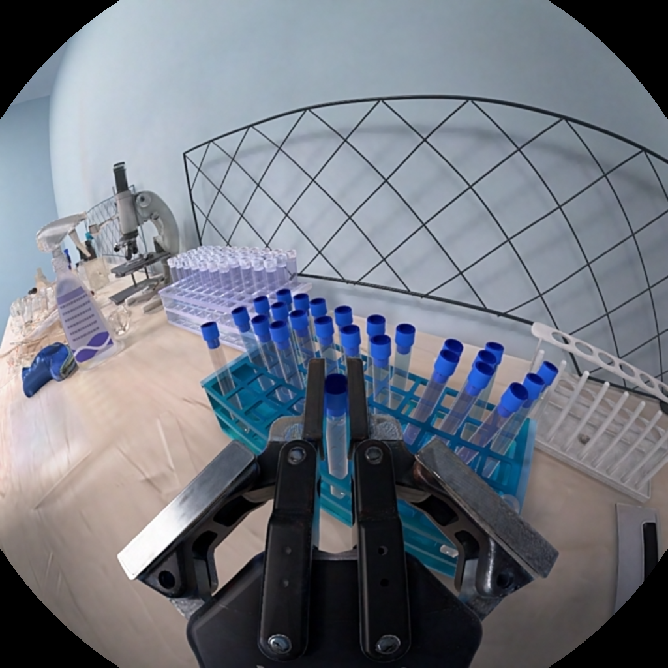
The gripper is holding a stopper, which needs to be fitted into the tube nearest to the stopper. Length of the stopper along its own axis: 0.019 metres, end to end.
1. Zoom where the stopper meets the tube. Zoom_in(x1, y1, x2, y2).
zoom_in(280, 360, 380, 460)
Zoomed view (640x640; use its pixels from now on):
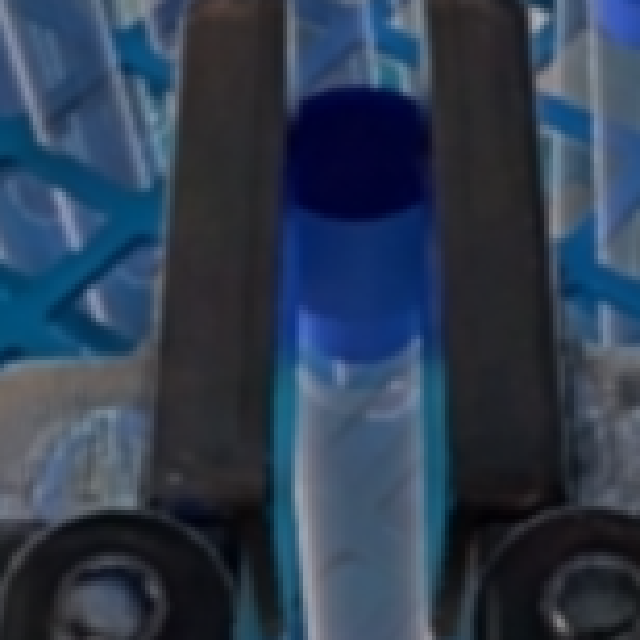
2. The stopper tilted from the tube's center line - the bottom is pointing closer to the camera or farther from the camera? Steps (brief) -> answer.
If it were straight, the stopper would be seen about 42° from end-on
It's seen about 38° from end-on
Its back end leans 42 - 38 = 4° closer to the camera, so its bottom points farther from the camera
So: farther
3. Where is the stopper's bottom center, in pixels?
x=360, y=319
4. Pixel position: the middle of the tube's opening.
x=360, y=341
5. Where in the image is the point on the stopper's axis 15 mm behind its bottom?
x=357, y=187
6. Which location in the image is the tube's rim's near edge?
x=361, y=391
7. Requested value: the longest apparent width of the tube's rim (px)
128 px
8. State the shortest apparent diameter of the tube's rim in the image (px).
95 px
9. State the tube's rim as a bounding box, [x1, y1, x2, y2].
[296, 295, 424, 391]
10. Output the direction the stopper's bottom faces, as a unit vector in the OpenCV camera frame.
[0.02, 0.81, 0.58]
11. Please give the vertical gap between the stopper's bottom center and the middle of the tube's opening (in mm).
2.7 mm
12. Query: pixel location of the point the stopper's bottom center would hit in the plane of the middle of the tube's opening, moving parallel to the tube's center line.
x=361, y=342
